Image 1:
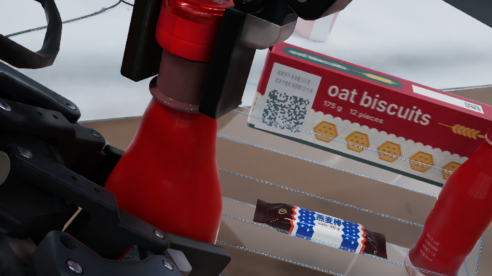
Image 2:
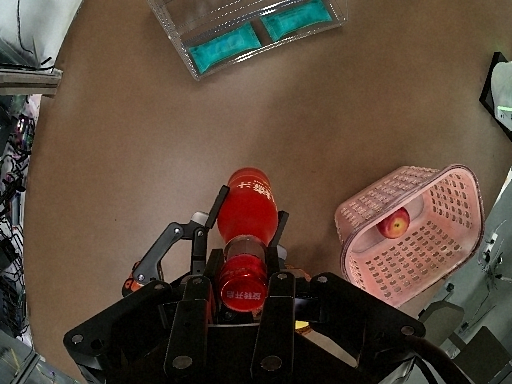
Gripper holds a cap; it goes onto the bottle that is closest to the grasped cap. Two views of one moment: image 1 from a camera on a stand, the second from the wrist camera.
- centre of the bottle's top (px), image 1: (196, 49)
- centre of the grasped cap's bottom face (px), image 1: (193, 44)
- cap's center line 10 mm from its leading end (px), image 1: (199, 18)
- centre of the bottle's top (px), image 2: (245, 270)
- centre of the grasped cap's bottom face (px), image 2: (244, 274)
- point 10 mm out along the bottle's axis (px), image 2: (245, 280)
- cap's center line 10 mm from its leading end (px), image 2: (244, 284)
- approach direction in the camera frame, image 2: [-0.02, -0.30, 0.96]
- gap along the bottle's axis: 2.2 mm
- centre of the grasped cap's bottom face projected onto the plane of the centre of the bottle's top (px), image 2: (244, 272)
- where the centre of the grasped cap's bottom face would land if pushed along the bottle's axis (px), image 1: (192, 49)
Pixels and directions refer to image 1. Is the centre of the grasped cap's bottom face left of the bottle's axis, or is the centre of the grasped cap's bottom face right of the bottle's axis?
left
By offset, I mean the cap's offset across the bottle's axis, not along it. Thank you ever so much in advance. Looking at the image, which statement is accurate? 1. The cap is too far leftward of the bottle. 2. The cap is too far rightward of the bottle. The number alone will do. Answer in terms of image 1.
1
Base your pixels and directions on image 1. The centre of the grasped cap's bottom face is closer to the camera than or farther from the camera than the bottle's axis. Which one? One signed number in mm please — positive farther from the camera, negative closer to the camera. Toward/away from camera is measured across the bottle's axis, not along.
-1.2
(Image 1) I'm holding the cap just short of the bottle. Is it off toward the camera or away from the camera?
It's off toward the camera.
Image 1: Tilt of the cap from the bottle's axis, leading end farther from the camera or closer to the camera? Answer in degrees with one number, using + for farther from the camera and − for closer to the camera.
0
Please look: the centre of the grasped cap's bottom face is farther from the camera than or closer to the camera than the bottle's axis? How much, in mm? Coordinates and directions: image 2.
1.7 mm farther
